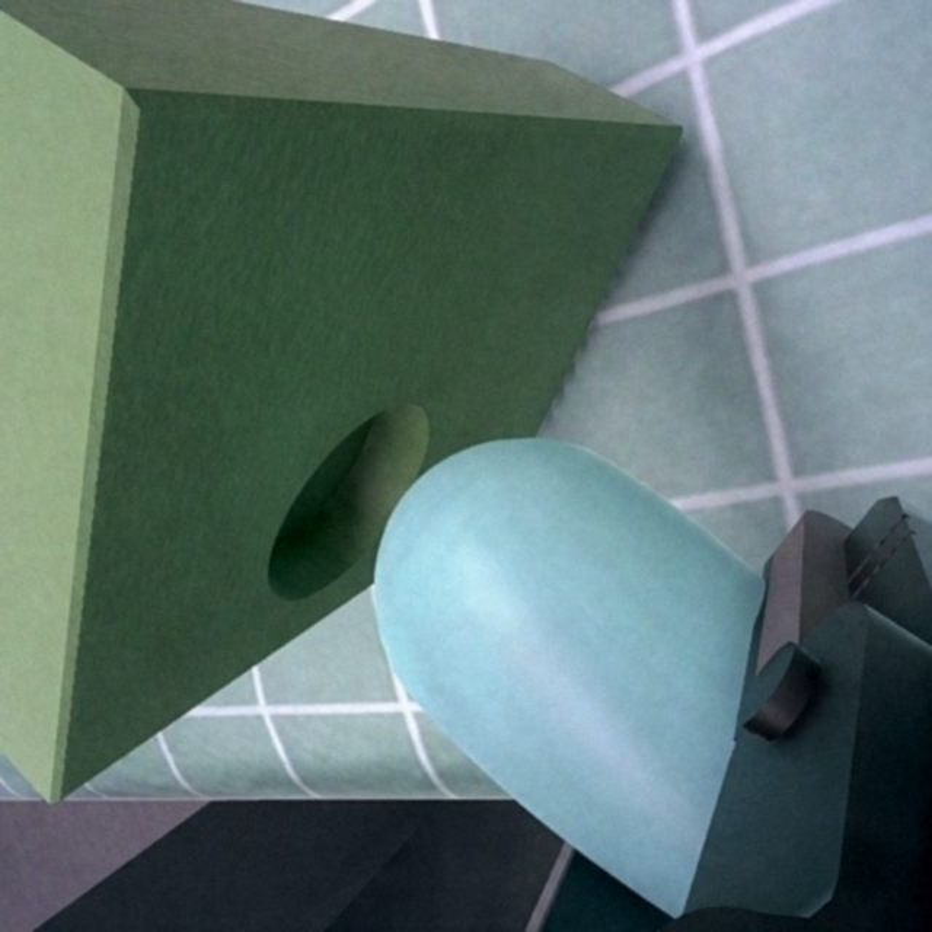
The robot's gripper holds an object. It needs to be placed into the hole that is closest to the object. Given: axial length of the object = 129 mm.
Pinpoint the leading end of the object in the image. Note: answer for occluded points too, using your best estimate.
[414, 496]

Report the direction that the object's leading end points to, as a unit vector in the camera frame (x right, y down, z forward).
[-0.73, -0.59, 0.33]

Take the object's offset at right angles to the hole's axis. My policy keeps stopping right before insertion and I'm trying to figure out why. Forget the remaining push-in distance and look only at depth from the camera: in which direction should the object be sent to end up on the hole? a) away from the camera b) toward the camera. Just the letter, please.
a

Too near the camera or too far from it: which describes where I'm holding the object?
Too near the camera.

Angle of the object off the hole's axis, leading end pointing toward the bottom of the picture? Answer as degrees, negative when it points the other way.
-4

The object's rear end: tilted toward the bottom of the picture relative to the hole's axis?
yes

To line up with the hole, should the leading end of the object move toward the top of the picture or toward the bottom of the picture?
down

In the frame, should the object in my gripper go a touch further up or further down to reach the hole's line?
down

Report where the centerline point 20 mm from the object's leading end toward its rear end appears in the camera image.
[554, 615]

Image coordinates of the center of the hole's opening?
[354, 504]

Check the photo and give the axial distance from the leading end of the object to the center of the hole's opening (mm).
13.0

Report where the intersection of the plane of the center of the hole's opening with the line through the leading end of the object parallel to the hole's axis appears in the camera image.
[329, 432]

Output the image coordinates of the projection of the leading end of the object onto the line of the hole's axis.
[426, 560]

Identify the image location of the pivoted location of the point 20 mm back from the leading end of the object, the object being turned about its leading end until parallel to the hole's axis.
[562, 606]

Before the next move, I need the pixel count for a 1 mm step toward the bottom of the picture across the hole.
7.3

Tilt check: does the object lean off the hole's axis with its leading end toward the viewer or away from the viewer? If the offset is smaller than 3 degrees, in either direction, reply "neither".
neither

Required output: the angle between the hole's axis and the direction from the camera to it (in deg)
67
